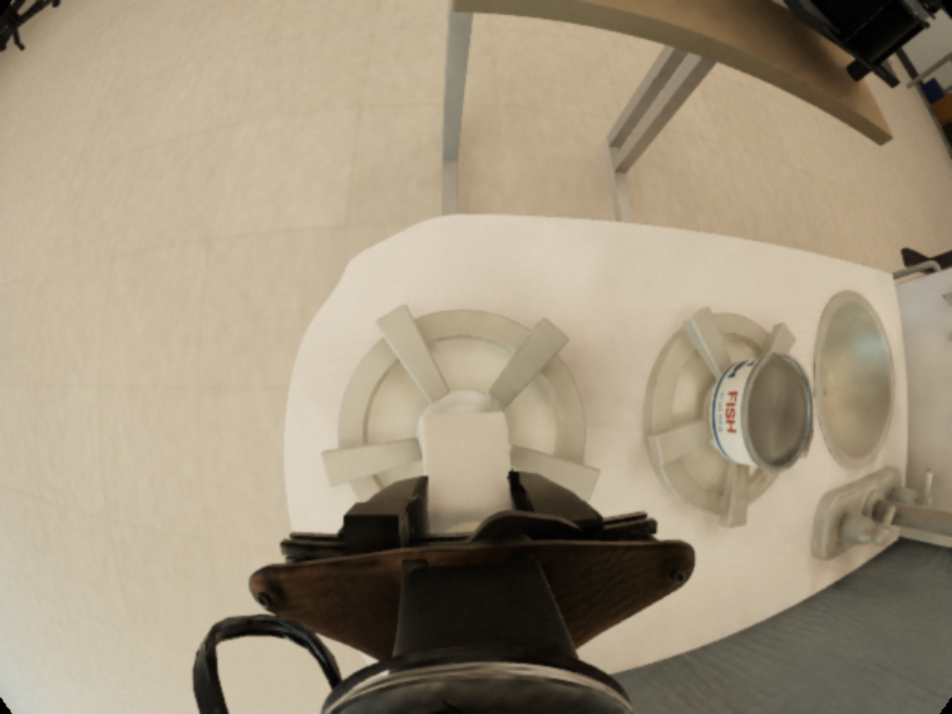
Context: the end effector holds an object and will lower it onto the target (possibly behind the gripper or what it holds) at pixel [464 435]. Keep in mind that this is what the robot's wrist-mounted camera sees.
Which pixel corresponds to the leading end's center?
[464, 449]
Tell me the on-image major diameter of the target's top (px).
68 px
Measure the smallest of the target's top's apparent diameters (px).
67 px
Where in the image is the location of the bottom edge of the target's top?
[464, 469]
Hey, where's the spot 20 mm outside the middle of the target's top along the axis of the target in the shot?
[466, 439]
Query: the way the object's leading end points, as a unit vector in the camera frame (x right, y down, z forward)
[-0.07, -0.31, 0.95]
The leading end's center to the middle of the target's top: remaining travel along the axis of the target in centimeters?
Can't tell exactly when looking along the axis: probably 1.60 to 3.80 cm. A side view would settle it.
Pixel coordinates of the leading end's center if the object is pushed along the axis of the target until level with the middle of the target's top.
[461, 444]
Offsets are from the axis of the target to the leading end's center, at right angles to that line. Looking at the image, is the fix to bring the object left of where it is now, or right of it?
The fix is to bring it right.
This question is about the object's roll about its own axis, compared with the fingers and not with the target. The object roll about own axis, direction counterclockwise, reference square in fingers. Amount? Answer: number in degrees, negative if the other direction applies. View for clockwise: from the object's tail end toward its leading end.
-2
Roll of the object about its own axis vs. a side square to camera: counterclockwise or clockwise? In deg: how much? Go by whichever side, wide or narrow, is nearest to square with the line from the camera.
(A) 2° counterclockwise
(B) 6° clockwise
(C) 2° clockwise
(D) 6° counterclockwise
C
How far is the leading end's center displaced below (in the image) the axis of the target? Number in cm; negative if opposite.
0.43
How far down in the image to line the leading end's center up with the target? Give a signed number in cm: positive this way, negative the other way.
-0.43
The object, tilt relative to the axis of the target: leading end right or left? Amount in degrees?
Right, 1°
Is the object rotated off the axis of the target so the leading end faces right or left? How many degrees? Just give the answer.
Right, 1°
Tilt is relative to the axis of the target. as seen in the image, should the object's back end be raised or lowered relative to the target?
it should be raised.
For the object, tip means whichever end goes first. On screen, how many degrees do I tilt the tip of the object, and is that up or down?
24°, down
